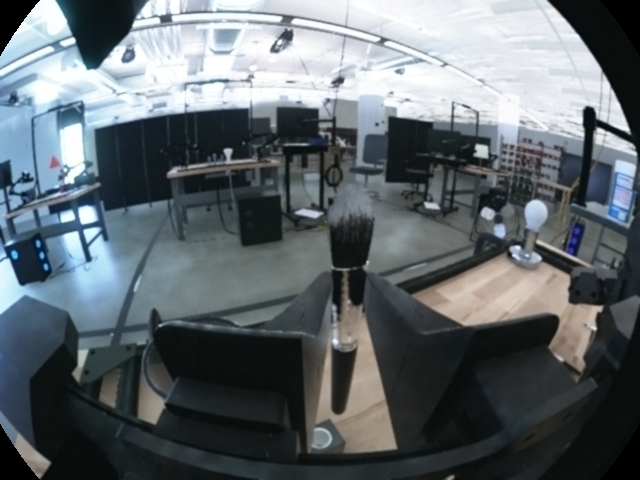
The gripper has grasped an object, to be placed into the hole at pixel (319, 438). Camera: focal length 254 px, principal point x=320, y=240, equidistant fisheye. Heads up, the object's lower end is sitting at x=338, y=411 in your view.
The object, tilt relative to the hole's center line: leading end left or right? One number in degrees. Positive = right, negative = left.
+1

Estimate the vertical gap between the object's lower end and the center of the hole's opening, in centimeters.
1.29 cm

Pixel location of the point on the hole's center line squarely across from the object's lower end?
x=319, y=431

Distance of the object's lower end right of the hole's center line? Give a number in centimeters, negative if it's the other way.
+1.13

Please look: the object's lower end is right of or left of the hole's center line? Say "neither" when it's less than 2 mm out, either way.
right

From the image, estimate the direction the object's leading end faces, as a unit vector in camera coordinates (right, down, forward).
[0.00, 0.92, 0.39]

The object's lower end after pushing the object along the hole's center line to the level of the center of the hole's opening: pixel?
x=337, y=419

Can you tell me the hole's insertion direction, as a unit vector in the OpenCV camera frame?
[-0.01, 0.92, 0.38]

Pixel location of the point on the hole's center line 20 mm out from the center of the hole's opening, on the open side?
x=319, y=426

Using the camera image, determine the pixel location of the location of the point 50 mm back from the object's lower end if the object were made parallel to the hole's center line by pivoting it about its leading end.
x=343, y=369

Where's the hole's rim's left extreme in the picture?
x=309, y=437

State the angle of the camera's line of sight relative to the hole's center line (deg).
23°

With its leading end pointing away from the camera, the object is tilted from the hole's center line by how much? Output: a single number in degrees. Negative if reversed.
+1

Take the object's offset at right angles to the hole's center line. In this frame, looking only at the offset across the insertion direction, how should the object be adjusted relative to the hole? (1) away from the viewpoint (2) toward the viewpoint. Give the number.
2
